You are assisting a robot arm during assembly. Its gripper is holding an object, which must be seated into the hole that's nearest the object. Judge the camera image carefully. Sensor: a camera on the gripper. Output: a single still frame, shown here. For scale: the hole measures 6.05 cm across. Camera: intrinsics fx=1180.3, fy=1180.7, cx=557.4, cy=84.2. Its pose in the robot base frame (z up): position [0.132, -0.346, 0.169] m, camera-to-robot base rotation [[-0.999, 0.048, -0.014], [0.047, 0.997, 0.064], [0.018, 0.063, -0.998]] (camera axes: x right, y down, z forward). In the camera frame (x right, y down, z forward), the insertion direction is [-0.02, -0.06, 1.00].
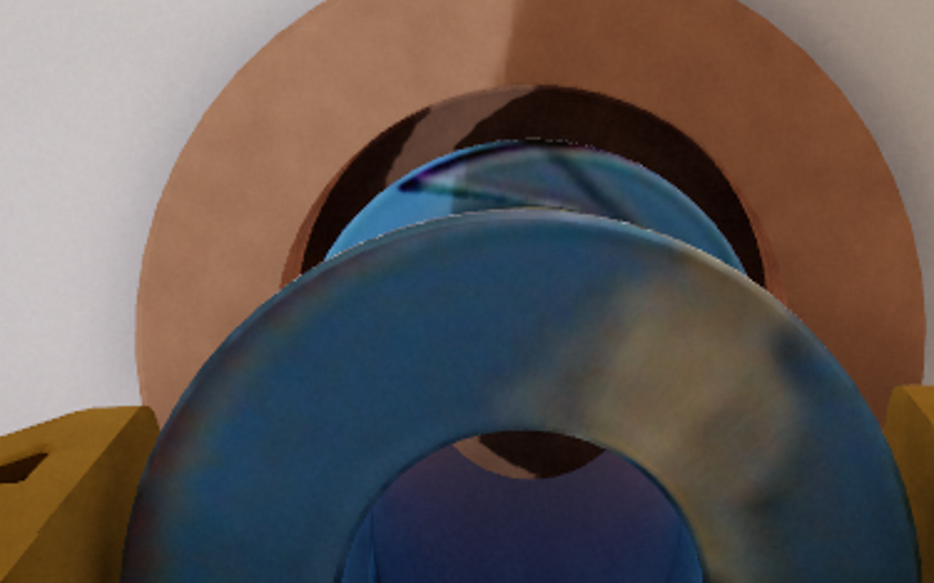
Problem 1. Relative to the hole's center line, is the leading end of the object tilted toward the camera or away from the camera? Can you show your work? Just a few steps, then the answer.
If it were straight, the object would be seen about 17° from end-on
It's seen about 16° from end-on
Its rear end leans 17 - 16 = 1° toward the camera, so its leading end points away from the camera
=> away
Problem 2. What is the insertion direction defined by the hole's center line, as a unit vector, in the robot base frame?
[0.00, 0.00, -1.00]
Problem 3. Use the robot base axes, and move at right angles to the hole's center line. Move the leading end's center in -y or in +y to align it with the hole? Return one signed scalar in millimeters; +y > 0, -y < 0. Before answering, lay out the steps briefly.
Move right ≈ 0.0 mm, along [-1.00, 0.06, 0.00]
Move away from the camera ≈ -3.3 mm, along [0.06, 1.00, 0.00]
y: 0.0 × 0.06 + -3.3 × 1.0 = -3.3 mm
=> -3.3
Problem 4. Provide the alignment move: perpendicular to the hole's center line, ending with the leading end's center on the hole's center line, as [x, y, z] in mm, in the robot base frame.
[-0.2, -3.3, 0.0]
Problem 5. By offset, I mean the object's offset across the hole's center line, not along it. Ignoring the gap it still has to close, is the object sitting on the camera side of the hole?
No
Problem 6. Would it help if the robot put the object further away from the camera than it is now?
No
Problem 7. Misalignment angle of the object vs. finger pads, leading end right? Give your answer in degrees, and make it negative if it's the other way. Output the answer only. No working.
0
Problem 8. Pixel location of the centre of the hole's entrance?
(532, 342)
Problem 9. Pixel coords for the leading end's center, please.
(531, 374)
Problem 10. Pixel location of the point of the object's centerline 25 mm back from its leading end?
(529, 448)
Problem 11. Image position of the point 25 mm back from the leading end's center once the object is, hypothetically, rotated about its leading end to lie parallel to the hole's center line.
(530, 455)
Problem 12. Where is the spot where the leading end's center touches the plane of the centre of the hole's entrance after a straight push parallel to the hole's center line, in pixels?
(532, 369)
